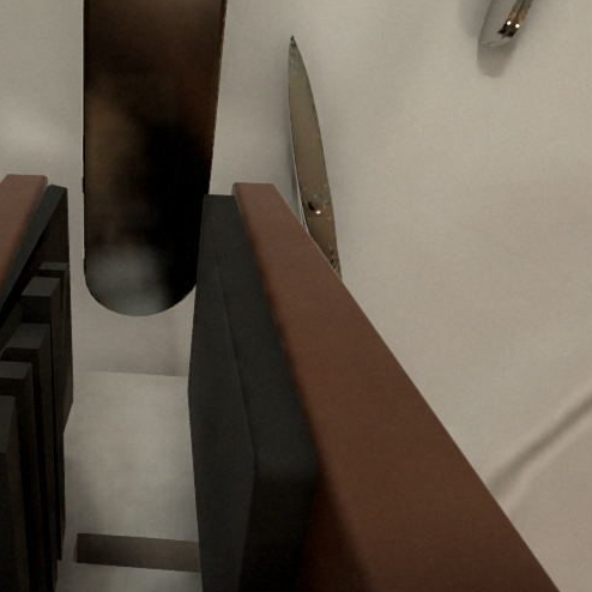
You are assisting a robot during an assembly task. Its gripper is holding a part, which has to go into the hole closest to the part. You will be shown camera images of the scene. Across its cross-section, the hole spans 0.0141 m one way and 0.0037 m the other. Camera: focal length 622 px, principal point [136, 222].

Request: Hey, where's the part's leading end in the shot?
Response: [140, 310]
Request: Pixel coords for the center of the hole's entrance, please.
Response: [146, 552]
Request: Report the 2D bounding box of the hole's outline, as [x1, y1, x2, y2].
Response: [71, 532, 222, 574]
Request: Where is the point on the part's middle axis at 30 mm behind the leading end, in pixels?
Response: [152, 46]
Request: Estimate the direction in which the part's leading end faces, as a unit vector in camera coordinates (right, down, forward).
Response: [-0.03, 0.84, 0.55]
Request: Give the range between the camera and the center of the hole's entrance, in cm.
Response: 6.8 cm
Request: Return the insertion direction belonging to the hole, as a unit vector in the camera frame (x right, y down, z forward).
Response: [-0.04, 0.94, 0.33]
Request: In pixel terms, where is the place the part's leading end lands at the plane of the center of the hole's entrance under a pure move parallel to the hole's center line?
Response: [134, 437]
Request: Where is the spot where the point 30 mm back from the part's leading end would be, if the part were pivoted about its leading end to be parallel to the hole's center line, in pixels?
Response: [153, 32]
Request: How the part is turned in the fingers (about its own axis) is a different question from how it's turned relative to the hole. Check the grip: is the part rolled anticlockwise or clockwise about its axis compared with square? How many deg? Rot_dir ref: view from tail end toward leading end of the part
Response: anticlockwise, 8 degrees
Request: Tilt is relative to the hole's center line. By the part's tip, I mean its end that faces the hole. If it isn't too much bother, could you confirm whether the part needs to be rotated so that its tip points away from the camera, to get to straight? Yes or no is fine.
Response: No
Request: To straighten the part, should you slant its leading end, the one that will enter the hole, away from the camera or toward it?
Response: toward
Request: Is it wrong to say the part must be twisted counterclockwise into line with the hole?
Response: Yes
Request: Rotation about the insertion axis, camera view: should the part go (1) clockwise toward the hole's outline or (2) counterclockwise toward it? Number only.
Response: 1
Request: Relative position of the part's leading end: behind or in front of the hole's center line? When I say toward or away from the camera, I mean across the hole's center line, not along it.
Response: behind
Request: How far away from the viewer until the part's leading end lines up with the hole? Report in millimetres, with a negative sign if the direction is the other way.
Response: -17
